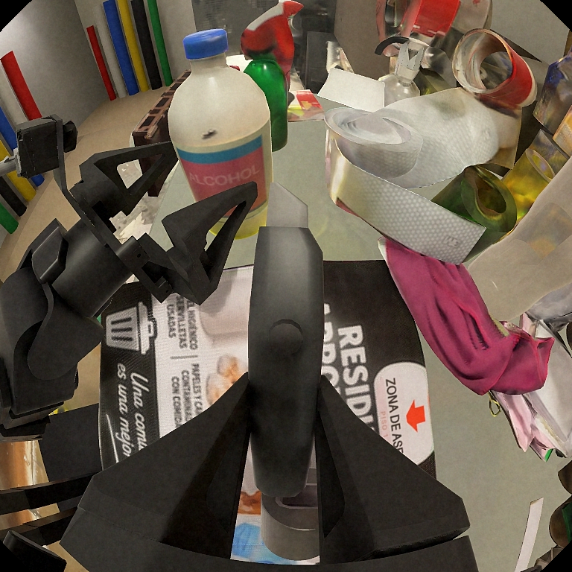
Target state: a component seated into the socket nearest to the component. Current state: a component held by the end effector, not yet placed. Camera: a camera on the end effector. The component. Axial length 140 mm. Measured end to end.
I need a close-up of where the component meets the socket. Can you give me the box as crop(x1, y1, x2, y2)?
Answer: crop(110, 300, 380, 570)
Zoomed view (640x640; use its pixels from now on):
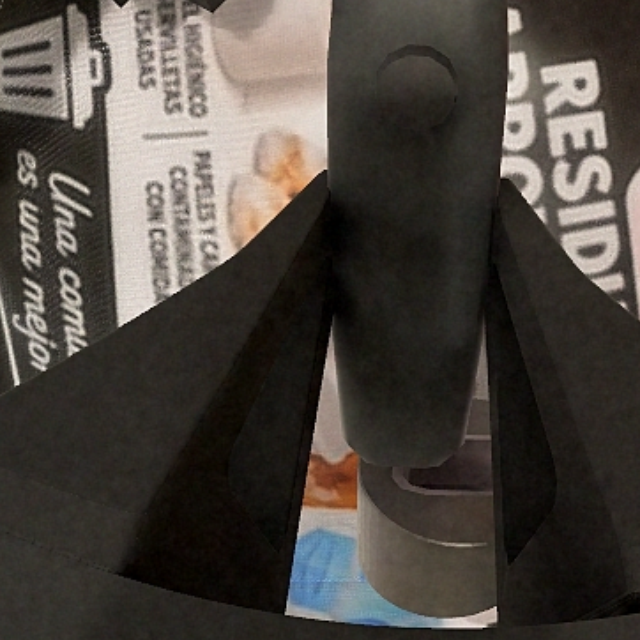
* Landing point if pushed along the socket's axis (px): x=401, y=472

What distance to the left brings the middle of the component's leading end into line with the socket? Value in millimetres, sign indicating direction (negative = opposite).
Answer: -13

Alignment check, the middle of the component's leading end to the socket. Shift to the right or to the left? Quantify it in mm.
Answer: 13 mm right

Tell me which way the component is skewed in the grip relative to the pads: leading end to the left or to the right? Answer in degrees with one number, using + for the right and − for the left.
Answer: 0

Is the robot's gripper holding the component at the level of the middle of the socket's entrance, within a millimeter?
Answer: No

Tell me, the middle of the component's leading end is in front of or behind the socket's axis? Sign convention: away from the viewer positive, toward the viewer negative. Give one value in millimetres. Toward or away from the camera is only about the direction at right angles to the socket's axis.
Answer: -5

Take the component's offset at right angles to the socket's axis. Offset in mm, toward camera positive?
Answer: 5 mm
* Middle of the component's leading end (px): x=403, y=450

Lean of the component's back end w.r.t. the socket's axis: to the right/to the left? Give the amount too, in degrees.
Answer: 1 degree left

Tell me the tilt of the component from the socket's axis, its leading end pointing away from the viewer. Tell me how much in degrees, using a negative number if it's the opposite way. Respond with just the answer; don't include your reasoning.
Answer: 0
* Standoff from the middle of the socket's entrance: 9 mm
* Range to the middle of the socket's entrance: 15.7 cm
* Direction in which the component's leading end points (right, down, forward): [-0.04, 0.99, 0.13]
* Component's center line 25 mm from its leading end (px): x=406, y=375
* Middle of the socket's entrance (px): x=461, y=464
